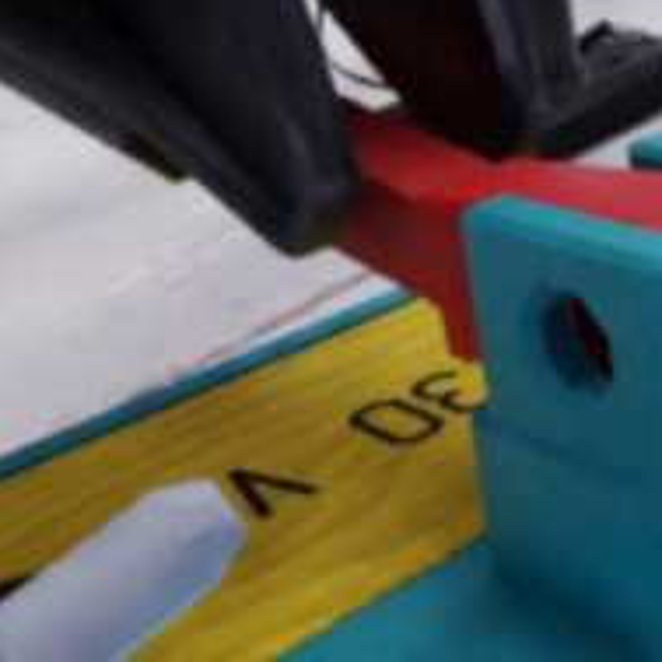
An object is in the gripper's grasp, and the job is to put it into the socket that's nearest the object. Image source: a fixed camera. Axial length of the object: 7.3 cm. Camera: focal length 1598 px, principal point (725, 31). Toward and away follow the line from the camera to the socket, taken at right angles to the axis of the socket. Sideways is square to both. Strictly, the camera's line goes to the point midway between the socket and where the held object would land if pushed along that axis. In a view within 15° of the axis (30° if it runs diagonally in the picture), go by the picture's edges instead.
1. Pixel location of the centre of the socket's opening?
(566, 349)
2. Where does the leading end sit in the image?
(228, 502)
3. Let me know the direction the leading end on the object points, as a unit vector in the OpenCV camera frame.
[0.73, -0.54, 0.41]
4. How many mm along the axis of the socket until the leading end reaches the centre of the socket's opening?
33 mm
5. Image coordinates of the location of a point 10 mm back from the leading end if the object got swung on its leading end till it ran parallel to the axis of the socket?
(101, 564)
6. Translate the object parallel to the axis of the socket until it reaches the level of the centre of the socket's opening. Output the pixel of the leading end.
(560, 339)
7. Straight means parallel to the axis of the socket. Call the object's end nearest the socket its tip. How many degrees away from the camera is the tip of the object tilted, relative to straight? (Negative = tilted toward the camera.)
-20°
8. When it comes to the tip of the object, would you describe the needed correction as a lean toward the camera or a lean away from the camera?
Away
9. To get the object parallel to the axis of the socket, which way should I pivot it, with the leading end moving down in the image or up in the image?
down
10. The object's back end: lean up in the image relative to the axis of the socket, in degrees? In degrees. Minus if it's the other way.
-12
